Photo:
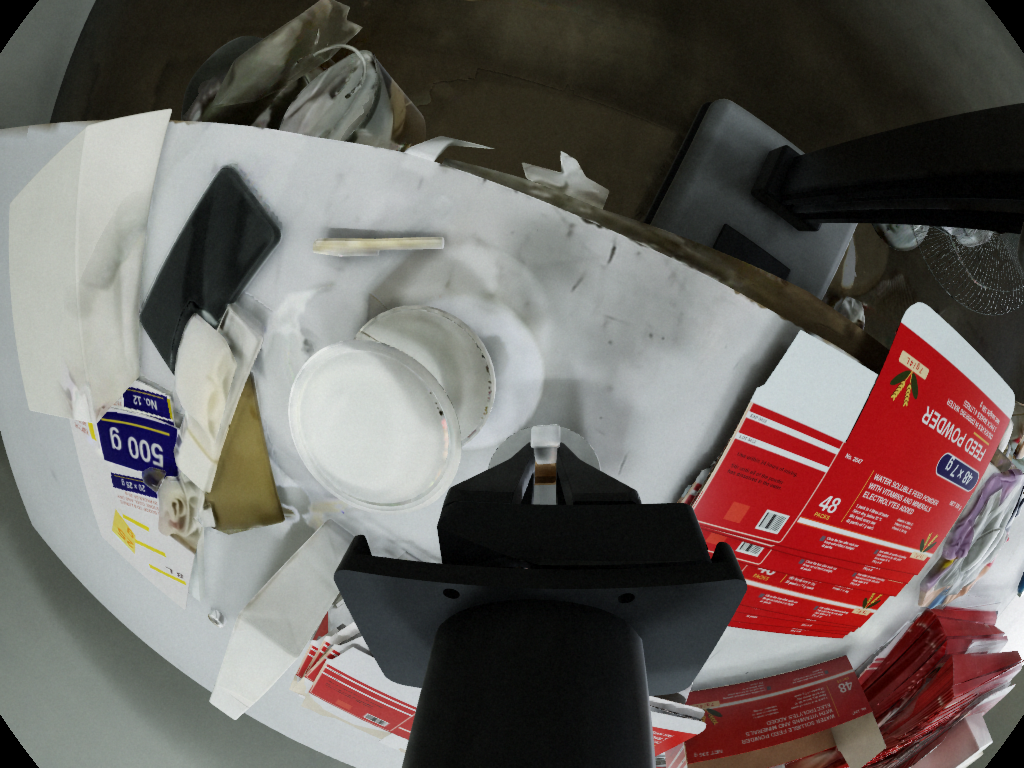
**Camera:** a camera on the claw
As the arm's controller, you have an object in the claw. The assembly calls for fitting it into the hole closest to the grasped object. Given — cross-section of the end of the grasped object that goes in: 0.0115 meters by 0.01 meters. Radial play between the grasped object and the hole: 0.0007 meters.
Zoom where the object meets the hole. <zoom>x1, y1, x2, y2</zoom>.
<zoom>490, 410, 590, 510</zoom>
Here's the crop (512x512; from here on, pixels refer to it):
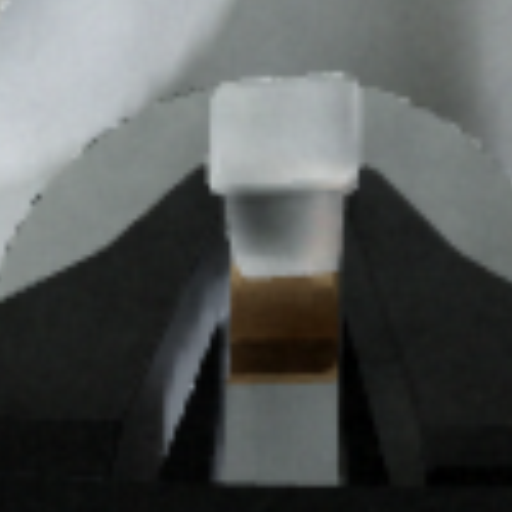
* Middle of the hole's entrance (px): x=274, y=323
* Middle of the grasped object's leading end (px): x=288, y=232
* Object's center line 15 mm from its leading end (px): x=283, y=177
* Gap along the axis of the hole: 18.5 mm
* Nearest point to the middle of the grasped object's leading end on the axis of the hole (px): x=263, y=239
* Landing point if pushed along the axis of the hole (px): x=298, y=317
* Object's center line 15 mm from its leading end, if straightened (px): x=280, y=152
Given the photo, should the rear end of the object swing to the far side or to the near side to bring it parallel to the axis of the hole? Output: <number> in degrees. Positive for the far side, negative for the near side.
9
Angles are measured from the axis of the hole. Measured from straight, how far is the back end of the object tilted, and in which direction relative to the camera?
9°, toward the camera
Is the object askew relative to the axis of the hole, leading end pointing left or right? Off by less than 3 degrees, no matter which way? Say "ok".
ok
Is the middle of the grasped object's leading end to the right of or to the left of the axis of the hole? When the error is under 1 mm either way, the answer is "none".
Right
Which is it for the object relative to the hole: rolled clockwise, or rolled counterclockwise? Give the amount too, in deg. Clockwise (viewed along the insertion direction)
0 degrees
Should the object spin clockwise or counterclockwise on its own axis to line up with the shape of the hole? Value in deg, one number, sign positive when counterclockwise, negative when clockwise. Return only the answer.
0
